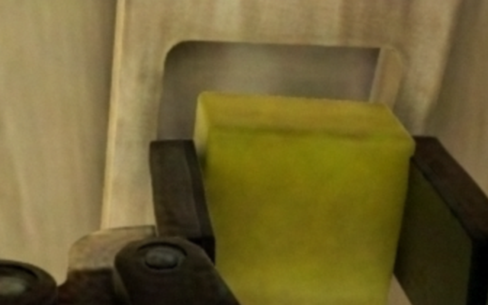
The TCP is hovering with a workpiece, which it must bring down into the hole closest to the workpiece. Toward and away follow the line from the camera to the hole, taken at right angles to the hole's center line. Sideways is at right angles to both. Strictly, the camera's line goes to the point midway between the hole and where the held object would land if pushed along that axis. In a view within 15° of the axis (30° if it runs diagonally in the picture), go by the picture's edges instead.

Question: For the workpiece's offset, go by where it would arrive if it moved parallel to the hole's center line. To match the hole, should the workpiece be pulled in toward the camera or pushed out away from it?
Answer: Pulled in
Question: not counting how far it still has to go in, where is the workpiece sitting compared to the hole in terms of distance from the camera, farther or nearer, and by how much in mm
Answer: farther, 4 mm
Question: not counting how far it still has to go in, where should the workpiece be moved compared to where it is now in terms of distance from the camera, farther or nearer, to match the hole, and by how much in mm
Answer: nearer, 4 mm
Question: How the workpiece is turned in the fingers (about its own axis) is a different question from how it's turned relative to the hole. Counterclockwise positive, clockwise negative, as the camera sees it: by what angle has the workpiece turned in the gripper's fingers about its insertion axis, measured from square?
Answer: -5°
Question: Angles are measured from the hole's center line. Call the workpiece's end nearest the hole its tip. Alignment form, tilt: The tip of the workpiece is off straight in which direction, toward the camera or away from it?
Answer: The tip is off straight by 11° away from the camera.
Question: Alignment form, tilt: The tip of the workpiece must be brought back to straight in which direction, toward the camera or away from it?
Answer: The tip must be brought back 11° toward the camera.
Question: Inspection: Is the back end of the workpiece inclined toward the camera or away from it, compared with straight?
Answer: The back end is inclined 11° toward the camera.
